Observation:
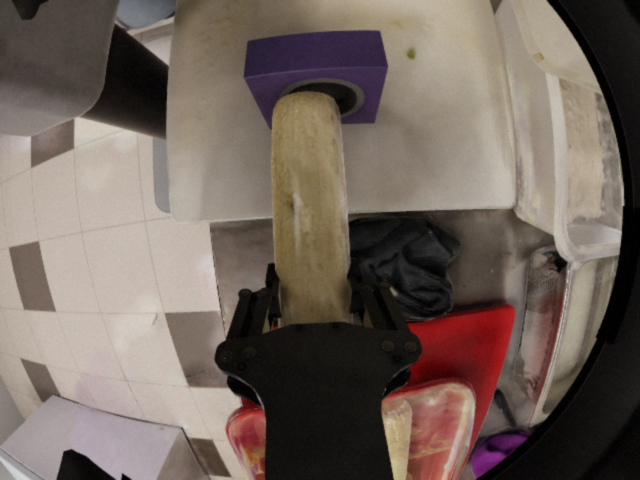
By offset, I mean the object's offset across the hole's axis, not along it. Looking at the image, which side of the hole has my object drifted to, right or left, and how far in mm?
Left, 11.0 mm
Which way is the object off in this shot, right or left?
It's off to the left.
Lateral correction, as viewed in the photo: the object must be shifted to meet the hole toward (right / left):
Right
